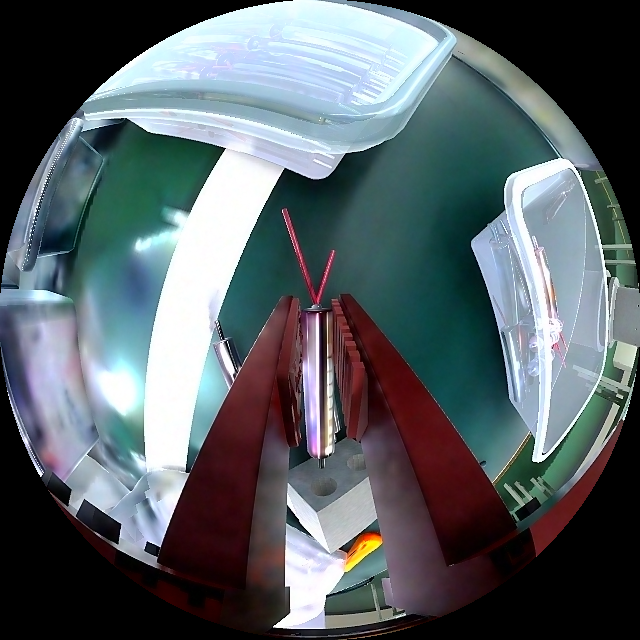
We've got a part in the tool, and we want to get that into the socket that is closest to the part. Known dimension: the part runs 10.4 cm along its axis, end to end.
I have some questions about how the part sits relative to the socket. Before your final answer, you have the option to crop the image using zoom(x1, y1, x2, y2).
zoom(240, 410, 380, 550)
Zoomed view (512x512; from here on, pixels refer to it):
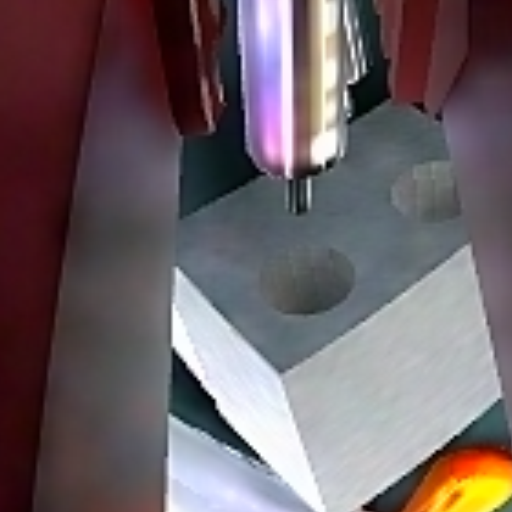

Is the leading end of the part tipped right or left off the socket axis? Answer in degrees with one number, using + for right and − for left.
-6

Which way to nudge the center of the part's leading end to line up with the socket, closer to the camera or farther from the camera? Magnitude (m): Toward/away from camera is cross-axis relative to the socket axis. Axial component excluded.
Closer, 0.0024 m

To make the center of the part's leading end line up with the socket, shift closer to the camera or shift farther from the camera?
Closer

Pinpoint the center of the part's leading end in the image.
(298, 208)

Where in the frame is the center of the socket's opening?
(306, 279)

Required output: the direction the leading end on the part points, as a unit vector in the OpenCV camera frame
[0.03, 0.99, 0.14]

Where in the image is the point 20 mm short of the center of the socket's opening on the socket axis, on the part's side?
(285, 180)

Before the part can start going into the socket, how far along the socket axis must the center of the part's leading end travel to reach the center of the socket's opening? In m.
0.0121 m

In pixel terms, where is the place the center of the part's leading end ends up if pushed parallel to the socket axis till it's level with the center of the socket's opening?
(310, 265)

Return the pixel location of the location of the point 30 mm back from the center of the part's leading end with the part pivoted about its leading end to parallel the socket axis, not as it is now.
(260, 19)

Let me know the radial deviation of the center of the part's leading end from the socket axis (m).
0.0025 m
